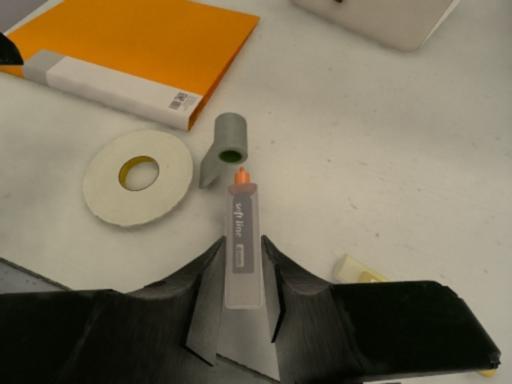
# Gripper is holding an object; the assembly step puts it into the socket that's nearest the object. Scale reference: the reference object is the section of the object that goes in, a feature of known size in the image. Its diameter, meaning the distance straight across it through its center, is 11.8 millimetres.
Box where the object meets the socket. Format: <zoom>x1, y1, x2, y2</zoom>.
<zoom>180, 150, 280, 250</zoom>
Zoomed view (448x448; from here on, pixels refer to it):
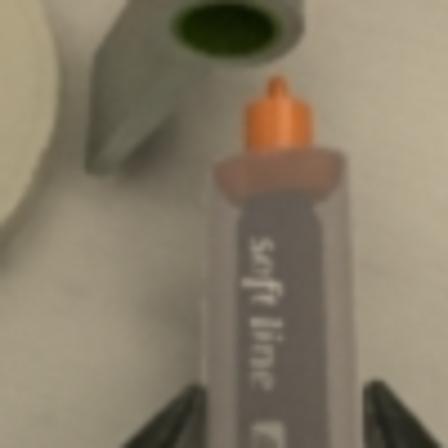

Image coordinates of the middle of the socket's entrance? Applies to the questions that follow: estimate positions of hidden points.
(227, 30)

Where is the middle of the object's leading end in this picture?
(277, 77)

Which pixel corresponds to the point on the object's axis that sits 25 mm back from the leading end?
(279, 209)

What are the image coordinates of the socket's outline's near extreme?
(225, 3)

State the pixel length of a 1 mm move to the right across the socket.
5.9

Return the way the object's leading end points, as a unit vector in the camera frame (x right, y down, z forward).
[-0.04, -0.94, 0.35]

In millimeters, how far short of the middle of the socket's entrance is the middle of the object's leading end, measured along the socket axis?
4.6 mm

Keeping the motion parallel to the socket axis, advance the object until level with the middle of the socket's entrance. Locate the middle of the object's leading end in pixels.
(277, 54)

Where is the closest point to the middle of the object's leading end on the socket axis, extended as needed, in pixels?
(227, 53)

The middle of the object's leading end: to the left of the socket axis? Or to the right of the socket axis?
Right

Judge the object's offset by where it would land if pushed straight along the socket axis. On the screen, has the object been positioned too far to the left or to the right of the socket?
It has been positioned too far to the right.

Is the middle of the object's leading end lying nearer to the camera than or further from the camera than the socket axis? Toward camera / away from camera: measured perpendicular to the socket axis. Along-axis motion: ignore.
Further

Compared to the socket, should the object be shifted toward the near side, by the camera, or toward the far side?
Toward the near side, 7.8 mm.

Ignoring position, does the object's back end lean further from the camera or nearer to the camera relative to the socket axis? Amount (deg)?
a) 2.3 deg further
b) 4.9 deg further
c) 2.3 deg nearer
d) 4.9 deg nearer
a

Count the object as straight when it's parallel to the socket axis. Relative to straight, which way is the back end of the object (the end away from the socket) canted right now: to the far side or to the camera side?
Far side
